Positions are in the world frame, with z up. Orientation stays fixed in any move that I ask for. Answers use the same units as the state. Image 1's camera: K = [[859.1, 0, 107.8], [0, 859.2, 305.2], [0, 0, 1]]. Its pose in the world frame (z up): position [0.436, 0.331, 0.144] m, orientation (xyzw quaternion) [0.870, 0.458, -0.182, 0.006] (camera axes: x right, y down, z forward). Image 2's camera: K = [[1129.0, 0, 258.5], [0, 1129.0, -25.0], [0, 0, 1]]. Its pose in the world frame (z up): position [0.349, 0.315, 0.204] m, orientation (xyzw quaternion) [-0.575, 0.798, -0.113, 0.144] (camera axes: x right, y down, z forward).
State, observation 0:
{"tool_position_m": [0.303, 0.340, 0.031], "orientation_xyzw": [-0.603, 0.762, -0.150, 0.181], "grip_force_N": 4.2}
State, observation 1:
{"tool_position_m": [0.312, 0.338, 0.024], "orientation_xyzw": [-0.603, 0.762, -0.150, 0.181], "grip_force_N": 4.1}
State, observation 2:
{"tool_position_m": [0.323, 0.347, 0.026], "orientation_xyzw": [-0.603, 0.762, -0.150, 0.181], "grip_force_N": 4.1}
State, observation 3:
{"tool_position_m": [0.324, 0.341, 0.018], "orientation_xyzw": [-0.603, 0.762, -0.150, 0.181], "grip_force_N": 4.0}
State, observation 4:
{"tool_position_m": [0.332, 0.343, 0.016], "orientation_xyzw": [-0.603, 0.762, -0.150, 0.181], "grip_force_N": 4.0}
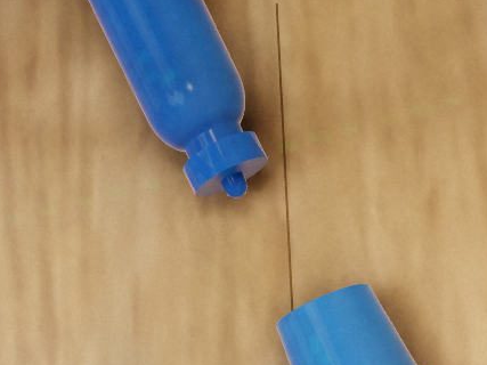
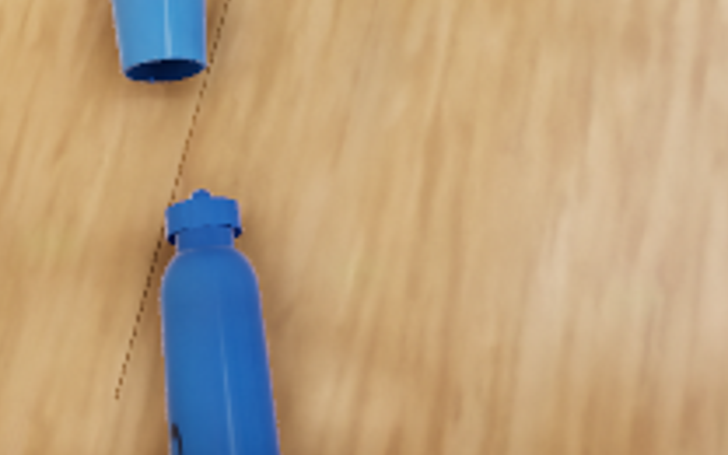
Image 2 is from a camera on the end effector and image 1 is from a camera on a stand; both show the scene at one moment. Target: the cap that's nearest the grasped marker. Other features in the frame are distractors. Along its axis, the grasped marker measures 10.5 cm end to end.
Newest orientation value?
[-0.603, 0.762, -0.150, 0.181]
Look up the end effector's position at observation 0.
[0.303, 0.340, 0.031]
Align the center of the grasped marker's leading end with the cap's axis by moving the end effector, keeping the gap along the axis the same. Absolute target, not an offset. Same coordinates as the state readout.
[0.333, 0.347, 0.016]
